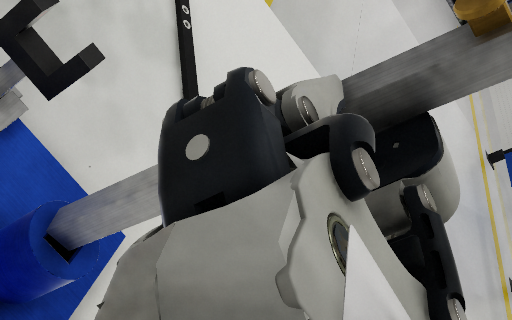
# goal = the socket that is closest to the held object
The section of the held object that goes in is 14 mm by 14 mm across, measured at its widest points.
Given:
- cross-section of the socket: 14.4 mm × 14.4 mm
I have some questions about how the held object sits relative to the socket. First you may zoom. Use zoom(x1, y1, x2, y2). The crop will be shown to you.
zoom(0, 170, 120, 290)
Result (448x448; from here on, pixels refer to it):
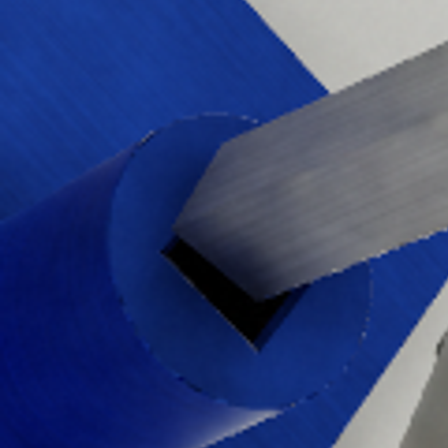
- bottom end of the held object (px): (239, 222)
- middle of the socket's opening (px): (246, 257)
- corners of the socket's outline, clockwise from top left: (236, 171), (322, 262), (257, 346), (165, 252)
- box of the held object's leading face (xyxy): [167, 141, 306, 305]
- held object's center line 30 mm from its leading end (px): (412, 149)
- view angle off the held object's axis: 40°
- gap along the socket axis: 1.2 mm
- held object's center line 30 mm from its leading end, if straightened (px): (406, 133)
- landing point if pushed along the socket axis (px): (232, 226)

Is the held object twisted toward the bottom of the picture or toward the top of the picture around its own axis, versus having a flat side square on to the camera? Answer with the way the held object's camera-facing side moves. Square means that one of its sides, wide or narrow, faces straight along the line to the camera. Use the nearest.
down

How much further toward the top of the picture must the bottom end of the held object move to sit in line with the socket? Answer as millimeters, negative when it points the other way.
-4.0

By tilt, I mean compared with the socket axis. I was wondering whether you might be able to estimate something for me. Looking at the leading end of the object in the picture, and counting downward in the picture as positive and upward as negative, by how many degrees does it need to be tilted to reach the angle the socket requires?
+4°

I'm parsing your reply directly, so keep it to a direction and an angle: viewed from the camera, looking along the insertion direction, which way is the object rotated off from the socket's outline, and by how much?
counterclockwise 9°

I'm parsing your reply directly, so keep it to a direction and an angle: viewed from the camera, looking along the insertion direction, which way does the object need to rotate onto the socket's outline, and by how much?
clockwise 9°
